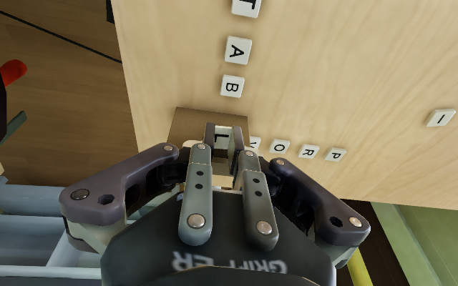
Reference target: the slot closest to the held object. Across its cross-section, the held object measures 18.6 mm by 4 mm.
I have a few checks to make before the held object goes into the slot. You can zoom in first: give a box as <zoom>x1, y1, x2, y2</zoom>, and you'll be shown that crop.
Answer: <zoom>160, 90, 260, 190</zoom>
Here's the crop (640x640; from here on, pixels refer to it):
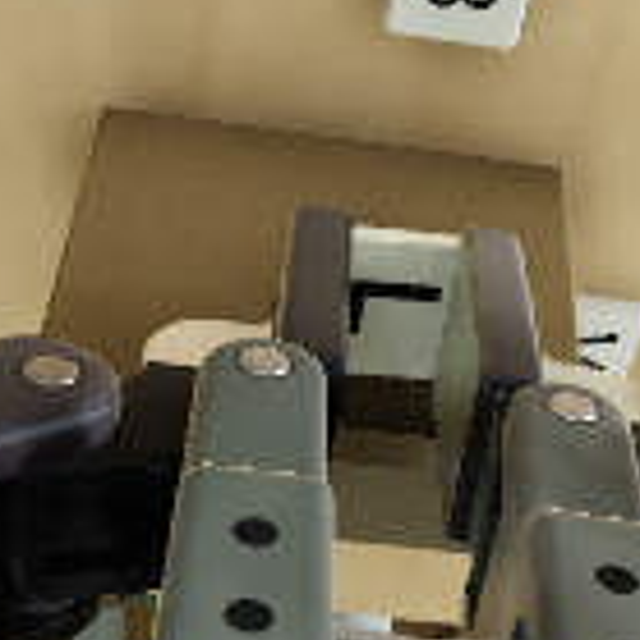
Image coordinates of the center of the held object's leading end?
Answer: (377, 370)
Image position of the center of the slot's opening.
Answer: (407, 407)
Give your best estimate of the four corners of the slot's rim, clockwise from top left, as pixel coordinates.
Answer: (315, 369), (499, 391), (501, 445), (311, 424)
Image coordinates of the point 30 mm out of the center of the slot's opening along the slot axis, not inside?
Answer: (449, 232)
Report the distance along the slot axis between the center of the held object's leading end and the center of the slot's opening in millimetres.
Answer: 1.9 mm
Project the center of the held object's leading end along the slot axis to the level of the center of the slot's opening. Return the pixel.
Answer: (375, 379)
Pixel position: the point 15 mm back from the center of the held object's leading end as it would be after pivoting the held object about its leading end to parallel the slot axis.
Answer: (395, 286)
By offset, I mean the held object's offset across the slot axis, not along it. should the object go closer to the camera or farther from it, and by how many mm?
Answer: closer to the camera, 3.5 mm
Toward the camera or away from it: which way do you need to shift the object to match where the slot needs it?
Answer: Toward
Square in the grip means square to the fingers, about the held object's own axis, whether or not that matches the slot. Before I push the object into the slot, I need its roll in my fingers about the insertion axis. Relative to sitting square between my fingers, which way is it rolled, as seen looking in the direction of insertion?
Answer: Counterclockwise
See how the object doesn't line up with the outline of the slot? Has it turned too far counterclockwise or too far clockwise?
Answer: counterclockwise
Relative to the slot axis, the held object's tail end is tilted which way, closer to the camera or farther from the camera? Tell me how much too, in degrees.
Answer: farther, 20.2 degrees
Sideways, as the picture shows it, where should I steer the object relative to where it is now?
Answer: Further right
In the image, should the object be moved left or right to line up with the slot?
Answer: Right
